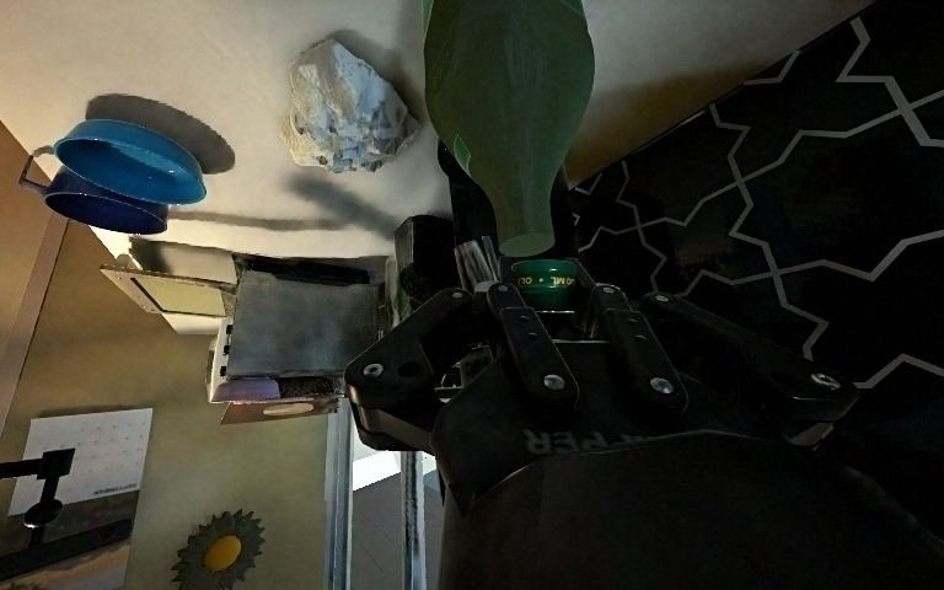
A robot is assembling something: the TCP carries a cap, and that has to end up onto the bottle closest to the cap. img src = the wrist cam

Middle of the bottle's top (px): (526,246)
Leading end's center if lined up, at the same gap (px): (528,256)
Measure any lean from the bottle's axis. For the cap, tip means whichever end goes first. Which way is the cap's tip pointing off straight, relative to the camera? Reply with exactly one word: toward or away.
toward
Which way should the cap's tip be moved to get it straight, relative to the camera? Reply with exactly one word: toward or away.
away
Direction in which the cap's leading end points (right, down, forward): [0.02, -1.00, 0.07]
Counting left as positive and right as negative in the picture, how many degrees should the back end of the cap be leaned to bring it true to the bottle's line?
-8°
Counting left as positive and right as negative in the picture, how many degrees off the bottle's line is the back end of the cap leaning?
8°
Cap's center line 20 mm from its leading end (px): (542,305)
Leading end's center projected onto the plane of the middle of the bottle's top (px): (541,255)
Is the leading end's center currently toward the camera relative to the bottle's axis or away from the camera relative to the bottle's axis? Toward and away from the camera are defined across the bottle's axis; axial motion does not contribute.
Away
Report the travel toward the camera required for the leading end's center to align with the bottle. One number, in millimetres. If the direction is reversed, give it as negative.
14.1
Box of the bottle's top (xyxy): [499, 233, 554, 257]
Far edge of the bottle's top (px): (528,256)
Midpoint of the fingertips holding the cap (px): (534,272)
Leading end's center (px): (542,265)
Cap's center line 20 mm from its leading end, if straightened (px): (548,304)
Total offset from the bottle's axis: 15.4 mm
